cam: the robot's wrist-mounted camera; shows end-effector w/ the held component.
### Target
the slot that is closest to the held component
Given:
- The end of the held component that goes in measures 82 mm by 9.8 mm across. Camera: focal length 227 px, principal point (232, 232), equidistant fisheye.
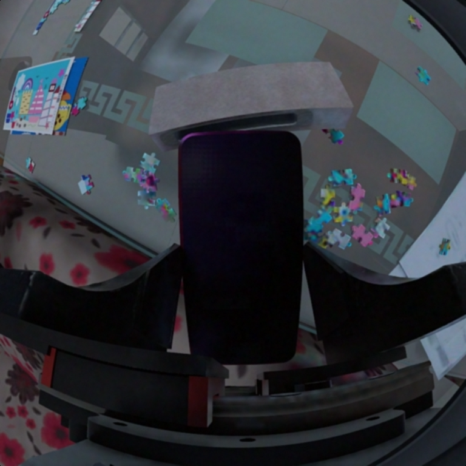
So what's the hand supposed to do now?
Tilt the held component's back end 4.8° right and 18.9° toward the camera, pivoting on its leading end. Turn it 6.5° counterclockwise, as seen from its back end. Move the held component 3 mm left and 1 mm toward the camera. Then guide it straight in.
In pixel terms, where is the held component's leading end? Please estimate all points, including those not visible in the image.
(239, 131)
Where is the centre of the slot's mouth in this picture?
(235, 126)
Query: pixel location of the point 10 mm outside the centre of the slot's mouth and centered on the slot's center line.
(236, 137)
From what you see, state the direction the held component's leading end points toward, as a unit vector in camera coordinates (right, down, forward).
[-0.02, -0.99, -0.10]
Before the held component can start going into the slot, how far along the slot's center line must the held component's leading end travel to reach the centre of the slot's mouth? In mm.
4 mm
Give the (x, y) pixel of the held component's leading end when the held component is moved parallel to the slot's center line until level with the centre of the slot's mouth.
(239, 126)
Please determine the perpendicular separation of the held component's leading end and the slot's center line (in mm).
3 mm
